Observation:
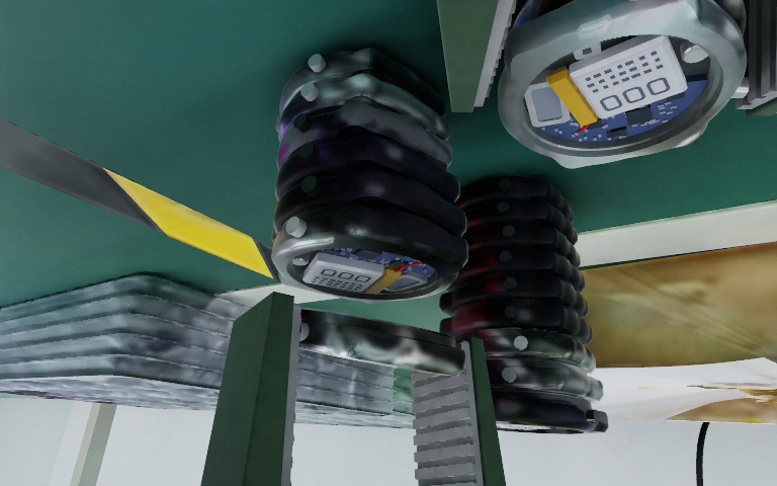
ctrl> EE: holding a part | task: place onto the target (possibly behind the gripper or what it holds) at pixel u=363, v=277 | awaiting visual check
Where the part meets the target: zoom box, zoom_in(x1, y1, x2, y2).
zoom_in(210, 116, 580, 486)
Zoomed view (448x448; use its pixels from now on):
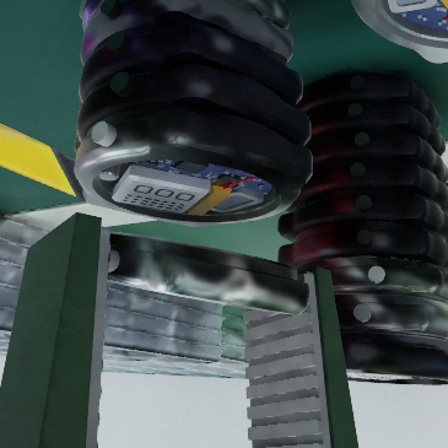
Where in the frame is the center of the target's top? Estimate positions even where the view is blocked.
(185, 195)
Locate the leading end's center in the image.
(197, 249)
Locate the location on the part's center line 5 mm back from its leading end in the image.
(193, 273)
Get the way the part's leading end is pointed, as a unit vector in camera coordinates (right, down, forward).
[0.18, -0.96, 0.20]
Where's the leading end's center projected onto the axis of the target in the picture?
(181, 235)
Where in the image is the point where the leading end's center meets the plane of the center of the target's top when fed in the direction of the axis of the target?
(200, 212)
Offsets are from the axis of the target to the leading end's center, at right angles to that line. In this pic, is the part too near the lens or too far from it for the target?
Too far
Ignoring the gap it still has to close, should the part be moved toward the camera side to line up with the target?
Yes
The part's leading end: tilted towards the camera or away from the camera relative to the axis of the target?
Towards
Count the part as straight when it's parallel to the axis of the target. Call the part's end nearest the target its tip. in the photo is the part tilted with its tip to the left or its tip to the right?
right
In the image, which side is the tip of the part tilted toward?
Right
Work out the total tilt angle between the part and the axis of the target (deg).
12.1°
